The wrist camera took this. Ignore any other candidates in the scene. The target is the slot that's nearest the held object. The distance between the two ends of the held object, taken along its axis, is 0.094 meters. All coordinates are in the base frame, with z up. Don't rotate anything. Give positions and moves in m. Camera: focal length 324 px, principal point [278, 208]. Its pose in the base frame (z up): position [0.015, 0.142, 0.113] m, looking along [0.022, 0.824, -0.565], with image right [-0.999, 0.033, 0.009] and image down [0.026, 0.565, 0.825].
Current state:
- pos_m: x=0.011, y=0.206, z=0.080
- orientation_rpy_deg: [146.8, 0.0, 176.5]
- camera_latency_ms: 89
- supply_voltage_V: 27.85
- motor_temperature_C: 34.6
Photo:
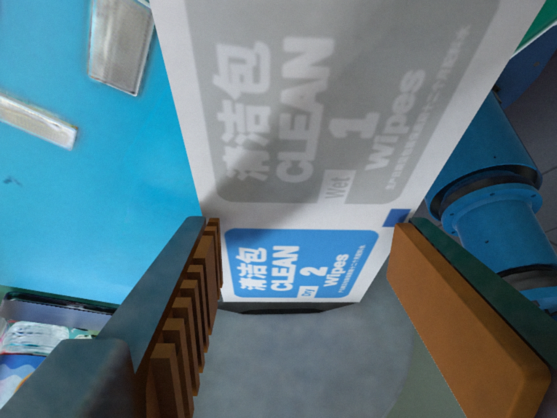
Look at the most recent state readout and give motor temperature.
34.6 C

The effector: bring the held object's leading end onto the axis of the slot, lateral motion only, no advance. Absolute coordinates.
x=0.015, y=0.206, z=0.080
